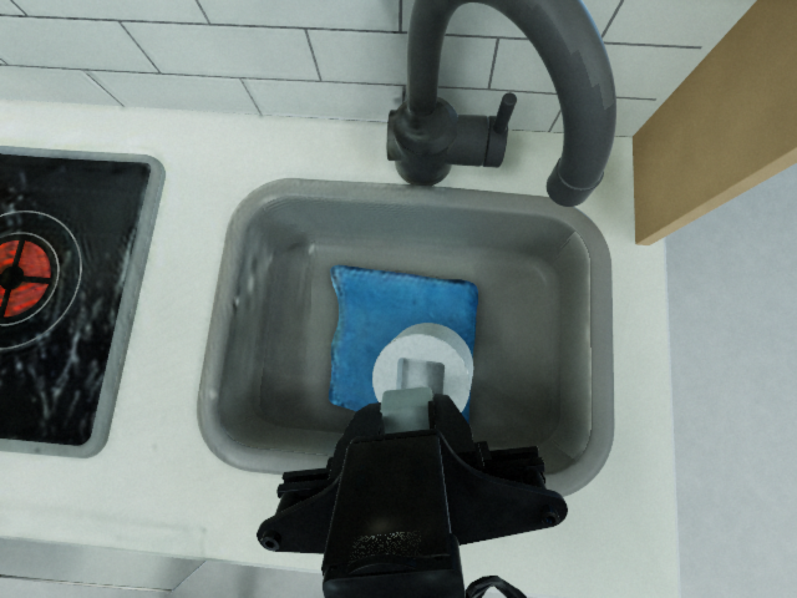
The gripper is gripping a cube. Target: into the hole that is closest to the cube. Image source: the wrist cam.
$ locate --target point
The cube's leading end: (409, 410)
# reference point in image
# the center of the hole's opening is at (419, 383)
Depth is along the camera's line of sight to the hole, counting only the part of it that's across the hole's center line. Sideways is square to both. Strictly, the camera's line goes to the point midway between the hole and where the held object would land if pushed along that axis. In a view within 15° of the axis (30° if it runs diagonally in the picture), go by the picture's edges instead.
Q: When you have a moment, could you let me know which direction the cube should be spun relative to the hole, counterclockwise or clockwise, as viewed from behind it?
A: Clockwise
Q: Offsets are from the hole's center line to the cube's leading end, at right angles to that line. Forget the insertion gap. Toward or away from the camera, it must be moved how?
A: Toward the camera
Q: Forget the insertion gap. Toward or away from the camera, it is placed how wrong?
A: Too far away from the camera
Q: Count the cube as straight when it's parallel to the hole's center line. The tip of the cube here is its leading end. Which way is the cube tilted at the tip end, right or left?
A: Left
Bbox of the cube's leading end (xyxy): [382, 385, 436, 434]
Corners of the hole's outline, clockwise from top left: (398, 357), (445, 363), (441, 409), (395, 402)
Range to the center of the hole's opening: 23.8 cm
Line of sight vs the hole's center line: 22 deg
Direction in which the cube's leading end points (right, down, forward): [0.04, -0.18, 0.98]
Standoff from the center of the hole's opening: 30.3 mm
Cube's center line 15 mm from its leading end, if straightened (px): (402, 422)
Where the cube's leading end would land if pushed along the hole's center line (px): (420, 389)
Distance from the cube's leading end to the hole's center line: 3.8 mm
